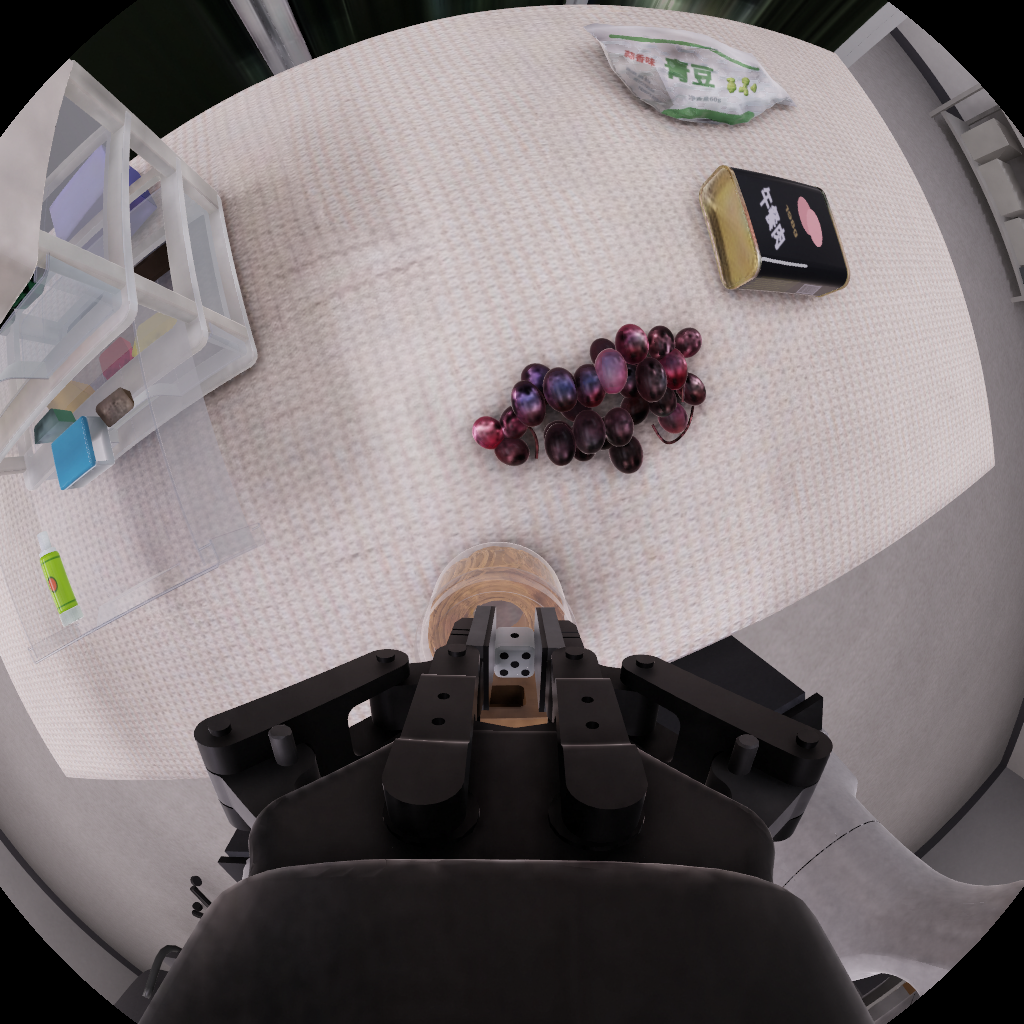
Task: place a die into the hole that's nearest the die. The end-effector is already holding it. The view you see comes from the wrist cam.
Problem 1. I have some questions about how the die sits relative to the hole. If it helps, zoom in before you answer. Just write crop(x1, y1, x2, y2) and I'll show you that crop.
crop(450, 620, 560, 730)
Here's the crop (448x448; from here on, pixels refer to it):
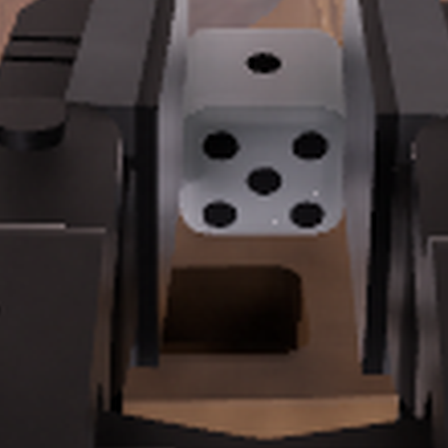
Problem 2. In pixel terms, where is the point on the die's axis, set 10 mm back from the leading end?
(262, 110)
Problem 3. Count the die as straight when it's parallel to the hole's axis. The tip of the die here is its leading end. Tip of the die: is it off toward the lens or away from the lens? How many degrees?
Away from the lens, 10°
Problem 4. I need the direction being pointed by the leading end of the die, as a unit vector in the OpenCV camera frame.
[-0.02, 0.95, 0.31]
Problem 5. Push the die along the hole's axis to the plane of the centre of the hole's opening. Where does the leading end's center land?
(258, 285)
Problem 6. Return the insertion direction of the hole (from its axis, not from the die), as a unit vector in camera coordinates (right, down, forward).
[-0.02, 0.99, 0.14]
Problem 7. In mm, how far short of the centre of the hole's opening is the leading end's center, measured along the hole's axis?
10.2 mm
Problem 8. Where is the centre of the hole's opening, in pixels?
(221, 308)
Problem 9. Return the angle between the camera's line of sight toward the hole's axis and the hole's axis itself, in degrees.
58
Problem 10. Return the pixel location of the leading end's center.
(260, 195)
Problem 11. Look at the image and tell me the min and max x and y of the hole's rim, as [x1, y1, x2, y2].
[135, 264, 314, 354]
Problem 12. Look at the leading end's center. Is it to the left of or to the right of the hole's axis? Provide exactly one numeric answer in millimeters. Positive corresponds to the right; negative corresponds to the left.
3.5
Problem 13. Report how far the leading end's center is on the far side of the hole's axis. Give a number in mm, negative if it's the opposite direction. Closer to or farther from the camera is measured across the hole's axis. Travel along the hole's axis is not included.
4.4
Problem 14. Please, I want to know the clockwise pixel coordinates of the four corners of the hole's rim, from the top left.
(135, 266), (298, 264), (314, 352), (136, 354)
